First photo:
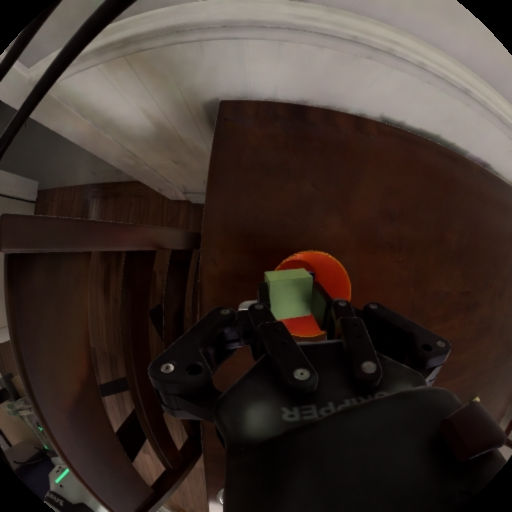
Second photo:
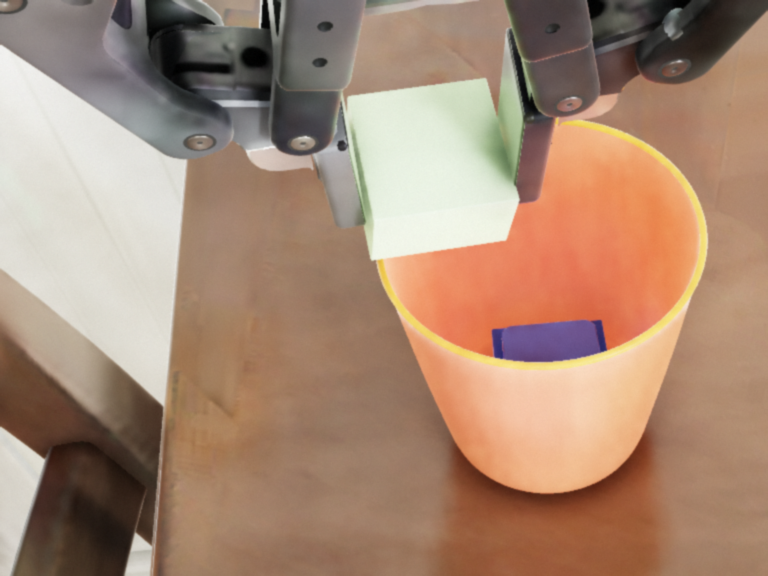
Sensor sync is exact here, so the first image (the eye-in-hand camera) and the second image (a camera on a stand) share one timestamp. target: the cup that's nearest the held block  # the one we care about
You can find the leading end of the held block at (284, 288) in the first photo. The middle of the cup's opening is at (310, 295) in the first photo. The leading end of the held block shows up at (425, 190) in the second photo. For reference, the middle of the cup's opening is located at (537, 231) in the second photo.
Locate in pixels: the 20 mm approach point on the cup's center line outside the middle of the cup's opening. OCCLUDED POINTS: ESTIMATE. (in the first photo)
(316, 300)
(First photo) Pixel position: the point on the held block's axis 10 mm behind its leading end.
(287, 294)
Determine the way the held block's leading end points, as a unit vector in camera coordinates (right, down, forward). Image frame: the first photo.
[-0.15, -0.26, 0.95]
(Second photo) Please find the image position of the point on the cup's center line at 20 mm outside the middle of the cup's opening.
(534, 173)
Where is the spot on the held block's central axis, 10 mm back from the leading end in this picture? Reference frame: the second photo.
(428, 168)
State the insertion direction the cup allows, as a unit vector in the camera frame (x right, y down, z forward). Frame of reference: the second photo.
[0.15, 0.60, 0.78]
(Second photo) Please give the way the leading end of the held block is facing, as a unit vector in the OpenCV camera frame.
[-0.05, 0.42, 0.91]
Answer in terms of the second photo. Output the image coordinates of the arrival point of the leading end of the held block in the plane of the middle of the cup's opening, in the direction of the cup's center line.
(431, 225)
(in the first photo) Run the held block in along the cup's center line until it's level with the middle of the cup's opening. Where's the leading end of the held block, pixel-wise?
(282, 286)
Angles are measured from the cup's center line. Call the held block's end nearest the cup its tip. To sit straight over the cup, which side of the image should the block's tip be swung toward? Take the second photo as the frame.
Right
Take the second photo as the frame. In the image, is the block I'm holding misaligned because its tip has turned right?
No
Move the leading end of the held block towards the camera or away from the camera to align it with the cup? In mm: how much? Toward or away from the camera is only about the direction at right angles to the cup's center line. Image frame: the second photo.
5.8 mm towards
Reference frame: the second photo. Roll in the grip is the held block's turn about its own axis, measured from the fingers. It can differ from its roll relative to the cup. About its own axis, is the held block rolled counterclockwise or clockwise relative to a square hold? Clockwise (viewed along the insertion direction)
Counterclockwise
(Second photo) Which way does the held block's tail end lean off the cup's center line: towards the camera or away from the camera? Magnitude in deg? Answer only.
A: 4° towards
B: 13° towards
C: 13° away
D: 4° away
B
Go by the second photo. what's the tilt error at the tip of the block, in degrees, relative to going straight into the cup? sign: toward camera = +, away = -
-13°
